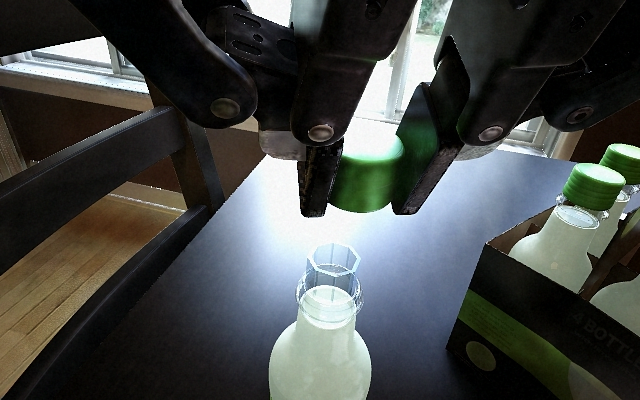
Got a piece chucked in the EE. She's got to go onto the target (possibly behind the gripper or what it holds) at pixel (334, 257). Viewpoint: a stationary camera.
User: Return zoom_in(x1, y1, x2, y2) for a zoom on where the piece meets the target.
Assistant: zoom_in(210, 110, 450, 350)
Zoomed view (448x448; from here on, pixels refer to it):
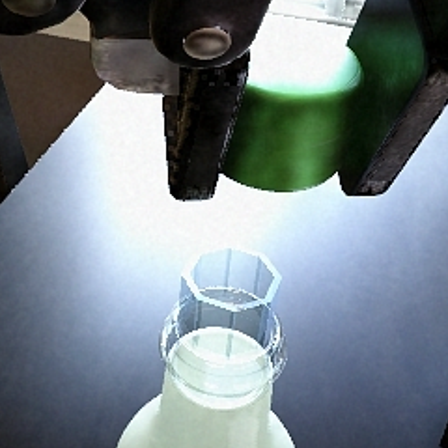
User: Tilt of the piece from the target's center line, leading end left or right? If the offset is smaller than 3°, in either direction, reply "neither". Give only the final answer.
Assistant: neither
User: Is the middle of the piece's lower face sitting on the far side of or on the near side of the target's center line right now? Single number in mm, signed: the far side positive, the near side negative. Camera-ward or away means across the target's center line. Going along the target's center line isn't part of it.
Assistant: -3.8
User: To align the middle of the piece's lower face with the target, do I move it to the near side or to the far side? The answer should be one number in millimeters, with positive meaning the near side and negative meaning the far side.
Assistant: -3.8
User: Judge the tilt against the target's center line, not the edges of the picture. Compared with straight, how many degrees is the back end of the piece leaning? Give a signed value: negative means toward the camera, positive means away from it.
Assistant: -5°
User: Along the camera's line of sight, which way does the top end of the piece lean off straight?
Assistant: Toward the camera
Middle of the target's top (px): (231, 275)
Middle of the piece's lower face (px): (270, 146)
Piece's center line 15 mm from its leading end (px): (284, 71)
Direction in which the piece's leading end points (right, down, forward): [-0.09, 0.77, 0.63]
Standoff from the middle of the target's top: 33.9 mm
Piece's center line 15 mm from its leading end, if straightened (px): (282, 67)
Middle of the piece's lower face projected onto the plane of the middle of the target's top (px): (249, 291)
